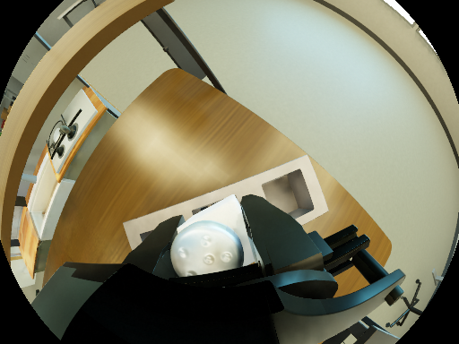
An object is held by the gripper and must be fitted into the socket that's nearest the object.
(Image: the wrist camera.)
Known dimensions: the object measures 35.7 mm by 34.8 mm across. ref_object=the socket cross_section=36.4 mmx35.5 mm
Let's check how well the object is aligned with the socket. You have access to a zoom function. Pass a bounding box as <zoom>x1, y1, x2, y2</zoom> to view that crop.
<zoom>160, 160, 280, 280</zoom>
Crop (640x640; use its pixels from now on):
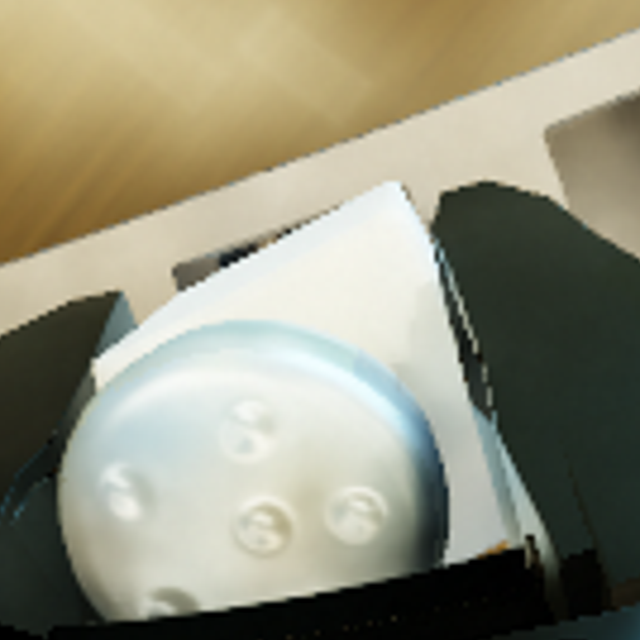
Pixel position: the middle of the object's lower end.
(342, 350)
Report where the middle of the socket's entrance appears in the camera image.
(327, 344)
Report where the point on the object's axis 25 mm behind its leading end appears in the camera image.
(335, 387)
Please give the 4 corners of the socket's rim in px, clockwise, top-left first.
(163, 268), (404, 180), (493, 414), (253, 497)
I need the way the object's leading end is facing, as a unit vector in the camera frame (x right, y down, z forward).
[0.00, 0.16, 0.99]
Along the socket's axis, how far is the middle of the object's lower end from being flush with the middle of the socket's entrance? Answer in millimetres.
Hard to tell from nearly end-on: probably 0 to 12 mm. A look from the side would settle it.
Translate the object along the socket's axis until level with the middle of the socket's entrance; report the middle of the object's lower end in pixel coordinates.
(342, 348)
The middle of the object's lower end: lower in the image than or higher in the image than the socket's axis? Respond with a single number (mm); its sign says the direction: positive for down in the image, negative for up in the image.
1
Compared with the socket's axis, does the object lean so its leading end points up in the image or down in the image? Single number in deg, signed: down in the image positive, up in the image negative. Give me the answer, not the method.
-1
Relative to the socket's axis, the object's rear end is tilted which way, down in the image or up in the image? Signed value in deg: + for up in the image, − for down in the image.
-1
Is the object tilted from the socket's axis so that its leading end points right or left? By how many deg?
1° left
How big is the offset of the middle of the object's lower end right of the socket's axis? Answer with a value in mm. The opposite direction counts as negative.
2
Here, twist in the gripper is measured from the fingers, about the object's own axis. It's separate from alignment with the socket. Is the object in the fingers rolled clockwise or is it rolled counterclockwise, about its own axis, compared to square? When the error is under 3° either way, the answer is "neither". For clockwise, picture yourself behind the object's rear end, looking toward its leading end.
Counterclockwise
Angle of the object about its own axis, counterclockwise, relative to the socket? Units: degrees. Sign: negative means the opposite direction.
8
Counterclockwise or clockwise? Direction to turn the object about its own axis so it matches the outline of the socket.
Clockwise
